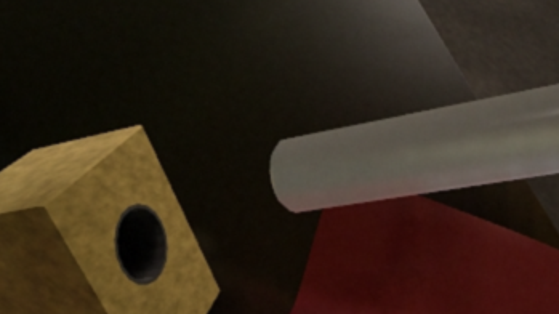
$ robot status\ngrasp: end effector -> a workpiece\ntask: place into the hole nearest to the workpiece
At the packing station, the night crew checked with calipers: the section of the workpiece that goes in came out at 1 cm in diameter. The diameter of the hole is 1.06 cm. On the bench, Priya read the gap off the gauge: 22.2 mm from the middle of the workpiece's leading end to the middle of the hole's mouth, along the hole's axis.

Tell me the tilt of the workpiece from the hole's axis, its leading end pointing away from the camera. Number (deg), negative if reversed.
0
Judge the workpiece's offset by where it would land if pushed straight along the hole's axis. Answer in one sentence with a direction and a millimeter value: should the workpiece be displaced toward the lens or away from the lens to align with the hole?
It should be displaced 2.7 mm toward the lens.
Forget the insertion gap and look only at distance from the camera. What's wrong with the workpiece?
Too far from the camera.
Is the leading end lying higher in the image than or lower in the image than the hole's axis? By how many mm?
6.1 mm higher
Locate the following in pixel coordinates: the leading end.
(283,176)
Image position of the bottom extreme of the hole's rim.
(148,280)
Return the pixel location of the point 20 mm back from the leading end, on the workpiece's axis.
(431,150)
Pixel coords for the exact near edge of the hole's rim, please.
(117,249)
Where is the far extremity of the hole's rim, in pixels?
(164,239)
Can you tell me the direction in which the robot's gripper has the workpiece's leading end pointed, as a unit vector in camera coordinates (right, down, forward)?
[-0.92, 0.16, 0.35]
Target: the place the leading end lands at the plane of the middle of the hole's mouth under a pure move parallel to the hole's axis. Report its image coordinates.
(148,200)
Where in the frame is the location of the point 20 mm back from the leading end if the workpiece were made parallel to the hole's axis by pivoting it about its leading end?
(431,151)
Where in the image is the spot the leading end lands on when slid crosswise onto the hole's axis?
(282,224)
